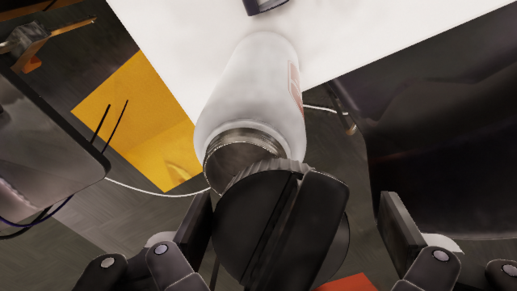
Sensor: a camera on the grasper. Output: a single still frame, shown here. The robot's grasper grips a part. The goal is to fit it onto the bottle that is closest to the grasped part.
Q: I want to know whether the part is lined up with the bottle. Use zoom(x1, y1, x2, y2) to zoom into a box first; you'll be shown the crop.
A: zoom(180, 31, 440, 291)
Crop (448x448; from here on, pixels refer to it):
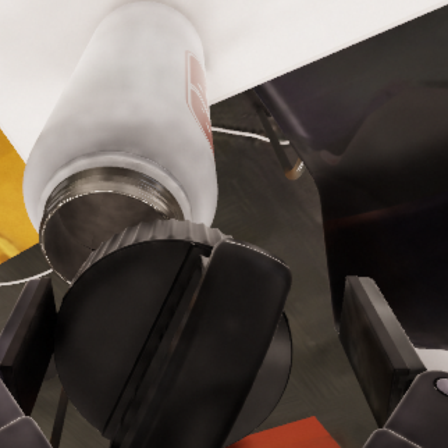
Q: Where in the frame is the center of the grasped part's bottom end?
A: (171, 317)
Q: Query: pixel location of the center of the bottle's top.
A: (109, 249)
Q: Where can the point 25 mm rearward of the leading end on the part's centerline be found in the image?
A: (169, 357)
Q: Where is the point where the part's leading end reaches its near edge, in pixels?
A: (186, 218)
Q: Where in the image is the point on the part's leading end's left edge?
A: (70, 303)
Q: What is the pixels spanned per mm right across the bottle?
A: 2.5
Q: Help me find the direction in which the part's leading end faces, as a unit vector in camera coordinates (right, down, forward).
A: [0.10, -0.21, 0.97]
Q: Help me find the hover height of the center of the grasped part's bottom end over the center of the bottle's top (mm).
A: 38
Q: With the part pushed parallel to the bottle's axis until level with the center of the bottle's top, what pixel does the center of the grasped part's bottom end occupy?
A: (173, 243)
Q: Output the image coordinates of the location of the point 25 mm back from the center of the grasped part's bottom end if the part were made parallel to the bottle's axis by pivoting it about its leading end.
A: (170, 383)
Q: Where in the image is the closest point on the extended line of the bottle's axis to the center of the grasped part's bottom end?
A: (96, 321)
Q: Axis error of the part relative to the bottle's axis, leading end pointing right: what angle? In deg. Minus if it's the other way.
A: 2.8
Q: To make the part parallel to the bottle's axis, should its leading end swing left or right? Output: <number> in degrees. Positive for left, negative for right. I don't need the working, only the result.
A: 2.8
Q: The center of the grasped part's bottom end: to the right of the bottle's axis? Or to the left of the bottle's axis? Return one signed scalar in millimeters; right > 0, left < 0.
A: 25
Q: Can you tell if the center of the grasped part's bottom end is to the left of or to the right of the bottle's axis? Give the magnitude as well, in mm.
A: 25 mm right
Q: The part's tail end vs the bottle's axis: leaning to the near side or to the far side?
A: Near side
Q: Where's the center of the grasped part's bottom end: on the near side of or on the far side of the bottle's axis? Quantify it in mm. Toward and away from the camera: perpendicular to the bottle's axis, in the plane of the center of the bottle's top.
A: 6 mm to the near side
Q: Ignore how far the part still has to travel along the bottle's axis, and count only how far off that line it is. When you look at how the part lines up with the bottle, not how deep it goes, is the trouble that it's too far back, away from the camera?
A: No
